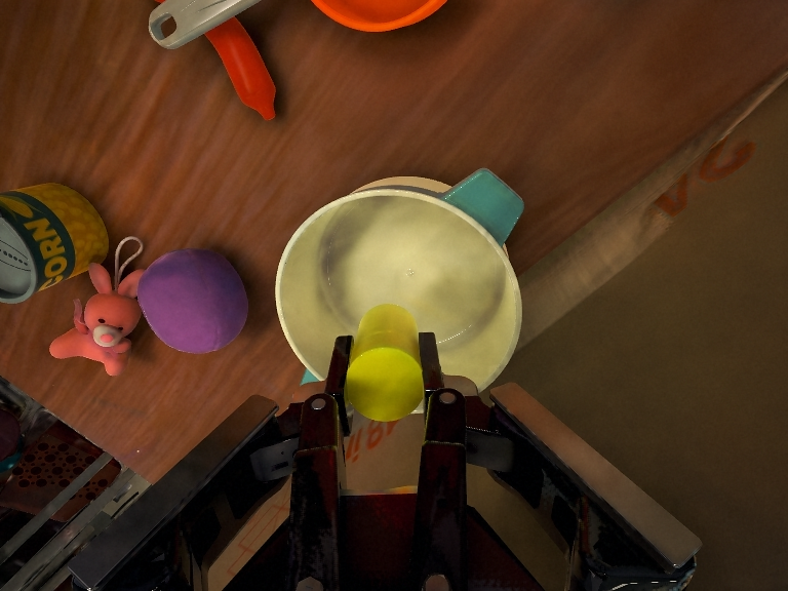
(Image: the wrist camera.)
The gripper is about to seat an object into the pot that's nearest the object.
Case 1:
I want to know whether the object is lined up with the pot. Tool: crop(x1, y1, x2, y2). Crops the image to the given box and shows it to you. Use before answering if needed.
crop(120, 80, 560, 520)
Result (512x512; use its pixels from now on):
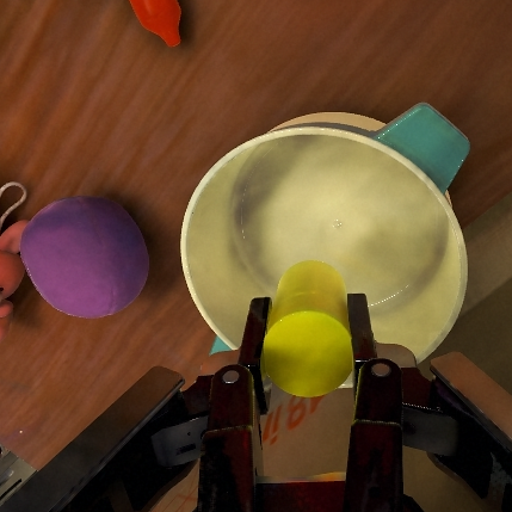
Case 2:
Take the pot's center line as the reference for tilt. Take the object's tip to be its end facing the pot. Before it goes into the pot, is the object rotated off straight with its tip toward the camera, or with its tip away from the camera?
It's rotated with its tip away from the camera.
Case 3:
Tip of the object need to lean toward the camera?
Yes
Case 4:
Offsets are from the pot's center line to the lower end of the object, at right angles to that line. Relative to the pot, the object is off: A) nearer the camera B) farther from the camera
B
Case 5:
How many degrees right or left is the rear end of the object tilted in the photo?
6° right.
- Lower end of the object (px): [311, 293]
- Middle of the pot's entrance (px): [316, 274]
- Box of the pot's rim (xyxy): [186, 134, 460, 384]
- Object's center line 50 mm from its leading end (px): [308, 343]
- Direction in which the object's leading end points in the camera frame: [0.01, -0.25, 0.97]
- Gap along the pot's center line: 4 mm
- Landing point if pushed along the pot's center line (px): [313, 288]
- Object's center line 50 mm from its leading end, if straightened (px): [282, 367]
